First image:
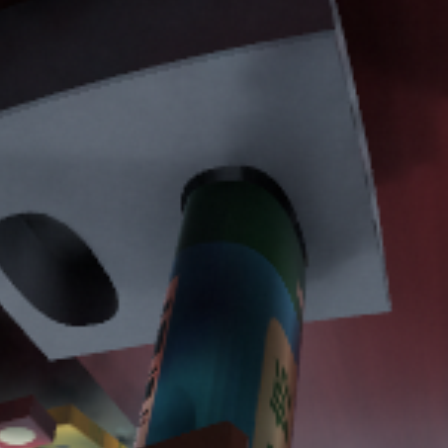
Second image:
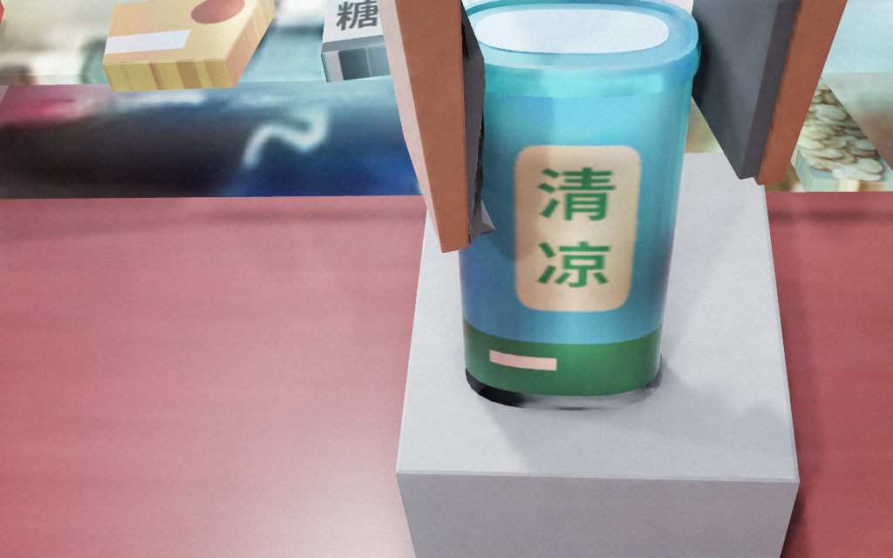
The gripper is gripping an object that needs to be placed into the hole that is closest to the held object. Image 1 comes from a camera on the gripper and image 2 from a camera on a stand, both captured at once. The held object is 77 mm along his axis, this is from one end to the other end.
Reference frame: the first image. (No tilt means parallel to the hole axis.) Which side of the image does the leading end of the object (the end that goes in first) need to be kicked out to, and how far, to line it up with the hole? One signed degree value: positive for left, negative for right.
6°
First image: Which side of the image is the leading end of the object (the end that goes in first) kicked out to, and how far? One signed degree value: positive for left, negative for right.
-6°
